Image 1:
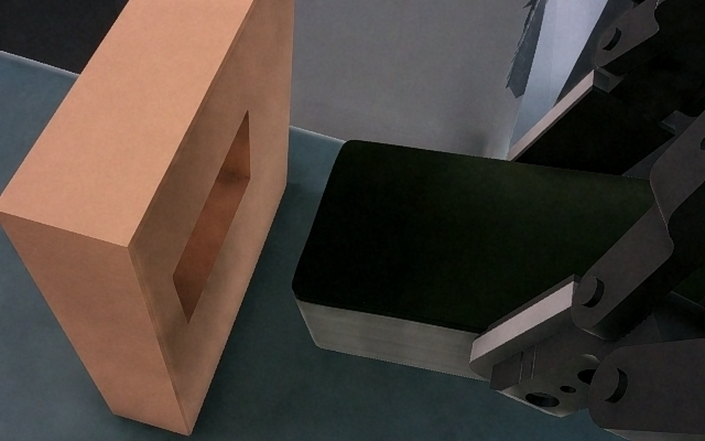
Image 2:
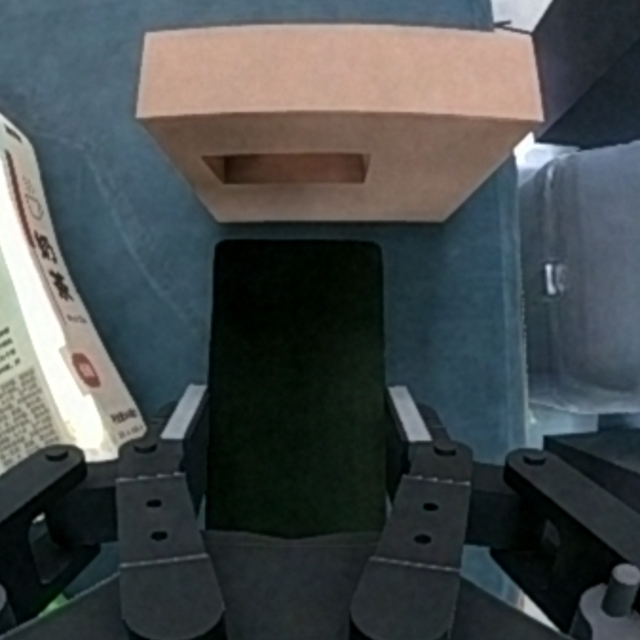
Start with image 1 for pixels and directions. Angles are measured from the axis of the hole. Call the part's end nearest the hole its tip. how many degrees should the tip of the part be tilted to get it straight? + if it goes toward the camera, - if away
+10°
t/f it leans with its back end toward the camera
true
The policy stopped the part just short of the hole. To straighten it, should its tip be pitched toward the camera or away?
Its tip should be pitched toward the camera.
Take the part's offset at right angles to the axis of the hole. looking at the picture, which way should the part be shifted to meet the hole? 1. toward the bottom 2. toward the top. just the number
1
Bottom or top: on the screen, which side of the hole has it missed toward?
top
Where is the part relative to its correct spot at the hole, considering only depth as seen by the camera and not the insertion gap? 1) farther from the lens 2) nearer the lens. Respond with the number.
1
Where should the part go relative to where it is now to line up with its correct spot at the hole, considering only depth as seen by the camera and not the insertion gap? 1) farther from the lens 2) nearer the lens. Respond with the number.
2
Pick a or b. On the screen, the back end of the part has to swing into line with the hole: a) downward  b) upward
a
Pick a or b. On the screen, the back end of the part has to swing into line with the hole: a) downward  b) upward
a
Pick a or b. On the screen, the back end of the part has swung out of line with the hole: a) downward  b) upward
b
